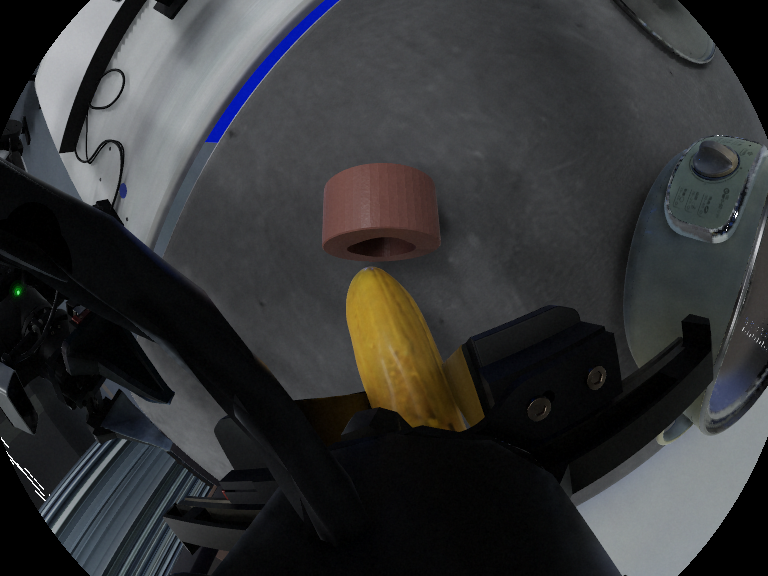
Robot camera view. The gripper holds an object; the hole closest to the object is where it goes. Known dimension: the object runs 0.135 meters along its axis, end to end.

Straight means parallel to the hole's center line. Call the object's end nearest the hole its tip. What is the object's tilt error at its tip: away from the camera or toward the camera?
The tip is off by 8° away from the camera.
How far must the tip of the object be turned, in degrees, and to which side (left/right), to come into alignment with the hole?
19 degrees, right
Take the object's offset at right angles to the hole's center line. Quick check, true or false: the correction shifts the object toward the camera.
False
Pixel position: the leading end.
(363, 269)
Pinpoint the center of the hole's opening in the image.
(381, 248)
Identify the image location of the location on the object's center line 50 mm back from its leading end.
(401, 367)
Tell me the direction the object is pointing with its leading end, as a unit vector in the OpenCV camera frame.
[-0.36, -0.90, 0.25]
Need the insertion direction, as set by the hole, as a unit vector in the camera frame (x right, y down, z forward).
[-0.03, -0.99, 0.14]
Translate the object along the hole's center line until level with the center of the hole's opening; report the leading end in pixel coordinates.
(363, 246)
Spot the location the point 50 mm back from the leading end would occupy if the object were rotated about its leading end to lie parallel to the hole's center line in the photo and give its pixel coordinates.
(366, 372)
